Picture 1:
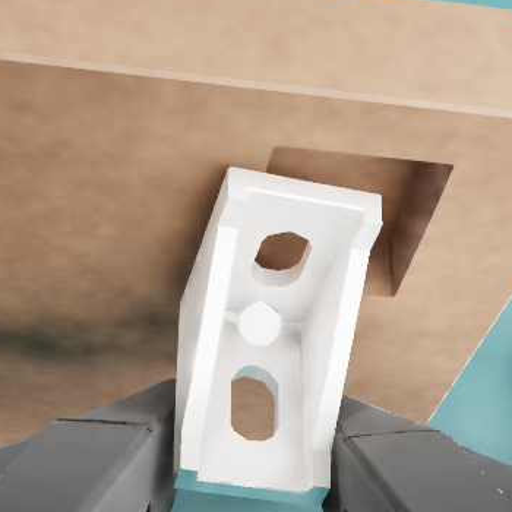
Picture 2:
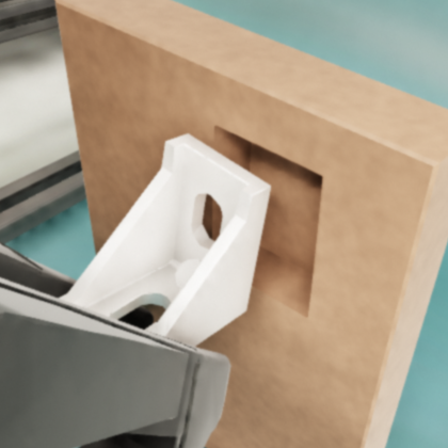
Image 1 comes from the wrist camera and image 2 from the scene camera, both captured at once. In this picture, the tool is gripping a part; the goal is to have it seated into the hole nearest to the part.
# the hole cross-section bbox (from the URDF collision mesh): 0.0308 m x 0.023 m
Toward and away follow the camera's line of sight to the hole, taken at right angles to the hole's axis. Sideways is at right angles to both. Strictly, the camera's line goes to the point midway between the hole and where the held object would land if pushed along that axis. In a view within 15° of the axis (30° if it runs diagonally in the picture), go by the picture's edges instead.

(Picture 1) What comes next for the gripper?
Swing the part's back end 6.1 degrees away from the viewer, pivoting on its leading end. Twist it 4.6 degrees anticlockwise, as seen from its back end. Move the part 8 mm to the right. Then push it straight in.
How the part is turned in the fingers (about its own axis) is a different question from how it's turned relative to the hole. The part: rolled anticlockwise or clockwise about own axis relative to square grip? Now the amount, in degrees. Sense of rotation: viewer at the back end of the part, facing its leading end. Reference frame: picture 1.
12.8 degrees clockwise
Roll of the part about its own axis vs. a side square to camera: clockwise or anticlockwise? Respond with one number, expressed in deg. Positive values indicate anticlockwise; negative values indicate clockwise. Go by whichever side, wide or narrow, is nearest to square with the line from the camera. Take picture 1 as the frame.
-13.9
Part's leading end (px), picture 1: (276, 251)
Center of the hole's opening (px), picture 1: (337, 228)
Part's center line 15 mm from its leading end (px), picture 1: (275, 349)
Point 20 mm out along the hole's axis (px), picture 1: (340, 368)
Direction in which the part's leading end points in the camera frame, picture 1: [0.01, -0.81, 0.59]
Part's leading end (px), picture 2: (216, 225)
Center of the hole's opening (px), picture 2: (261, 225)
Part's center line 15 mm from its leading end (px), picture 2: (149, 260)
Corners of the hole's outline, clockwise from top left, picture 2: (211, 123), (326, 177), (307, 318), (212, 262)
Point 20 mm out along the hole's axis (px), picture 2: (177, 287)
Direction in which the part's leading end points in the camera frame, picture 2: [0.53, -0.37, 0.76]
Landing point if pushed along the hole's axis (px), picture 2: (228, 217)
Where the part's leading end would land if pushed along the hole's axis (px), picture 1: (276, 231)
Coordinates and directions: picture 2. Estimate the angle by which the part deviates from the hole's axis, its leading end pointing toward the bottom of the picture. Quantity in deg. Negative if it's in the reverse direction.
4.7
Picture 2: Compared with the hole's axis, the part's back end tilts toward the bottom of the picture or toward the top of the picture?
Up
